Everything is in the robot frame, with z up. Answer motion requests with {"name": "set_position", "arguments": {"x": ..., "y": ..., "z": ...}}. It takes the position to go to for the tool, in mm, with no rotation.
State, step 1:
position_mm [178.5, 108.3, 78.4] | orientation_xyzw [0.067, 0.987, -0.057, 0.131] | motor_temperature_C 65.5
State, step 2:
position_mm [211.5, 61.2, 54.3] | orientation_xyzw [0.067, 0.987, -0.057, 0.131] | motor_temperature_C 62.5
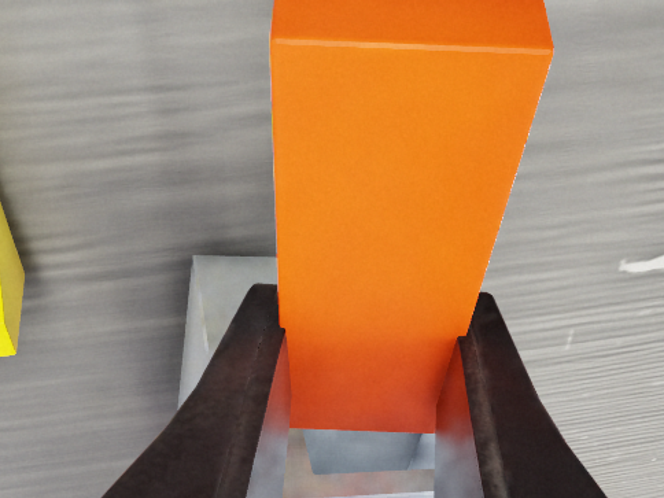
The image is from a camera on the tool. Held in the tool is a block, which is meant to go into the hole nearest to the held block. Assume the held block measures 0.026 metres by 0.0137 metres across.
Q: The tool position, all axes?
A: [211.5, 61.2, 54.3]

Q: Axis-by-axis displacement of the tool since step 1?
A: [33.0, -47.1, -24.1]
